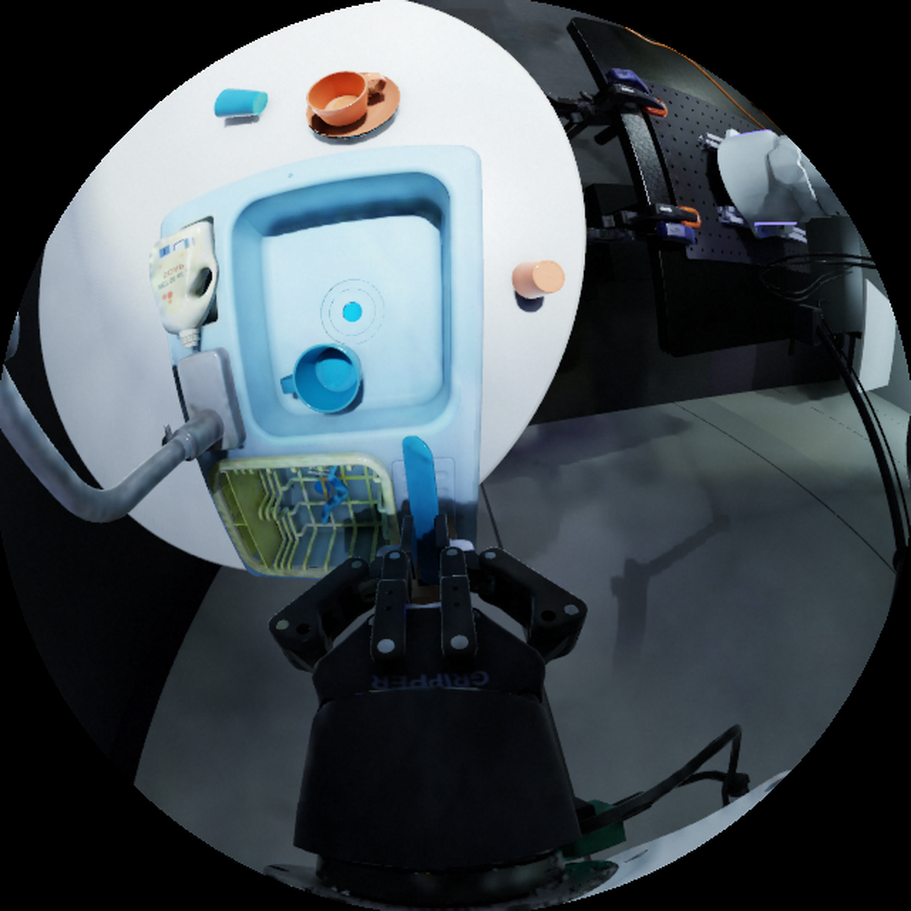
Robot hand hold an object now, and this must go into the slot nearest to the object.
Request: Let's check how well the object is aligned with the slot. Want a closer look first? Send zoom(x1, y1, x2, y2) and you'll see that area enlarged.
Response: zoom(350, 480, 500, 630)
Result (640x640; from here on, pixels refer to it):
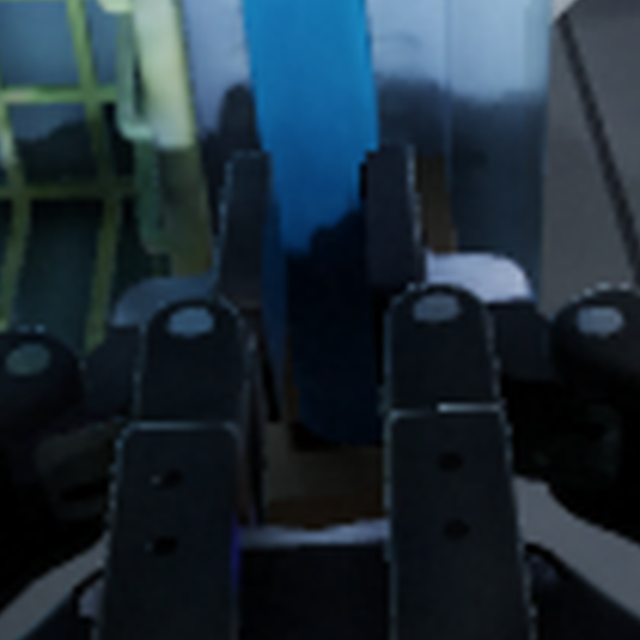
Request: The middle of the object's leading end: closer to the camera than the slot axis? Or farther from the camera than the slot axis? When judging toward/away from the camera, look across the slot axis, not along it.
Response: Closer
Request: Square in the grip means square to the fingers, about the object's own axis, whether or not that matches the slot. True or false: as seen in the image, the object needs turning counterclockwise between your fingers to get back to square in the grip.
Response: True
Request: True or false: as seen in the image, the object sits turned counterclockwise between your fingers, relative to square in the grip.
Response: False
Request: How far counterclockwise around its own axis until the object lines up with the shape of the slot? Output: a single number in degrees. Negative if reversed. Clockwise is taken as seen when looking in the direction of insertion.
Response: 17
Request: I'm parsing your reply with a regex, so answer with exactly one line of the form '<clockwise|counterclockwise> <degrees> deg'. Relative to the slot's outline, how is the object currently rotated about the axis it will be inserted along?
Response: clockwise 17 deg
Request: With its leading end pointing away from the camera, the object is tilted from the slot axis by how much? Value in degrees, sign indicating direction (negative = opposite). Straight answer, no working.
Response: -9
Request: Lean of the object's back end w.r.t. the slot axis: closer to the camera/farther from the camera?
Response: Farther
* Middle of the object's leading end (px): (348, 439)
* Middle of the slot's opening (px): (347, 432)
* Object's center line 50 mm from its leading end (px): (314, 178)
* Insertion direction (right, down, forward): [0.05, 0.89, 0.46]
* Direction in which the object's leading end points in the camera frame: [0.06, 0.95, 0.30]
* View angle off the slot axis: 41°
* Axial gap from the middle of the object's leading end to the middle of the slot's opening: 2.8 mm
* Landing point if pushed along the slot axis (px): (350, 450)
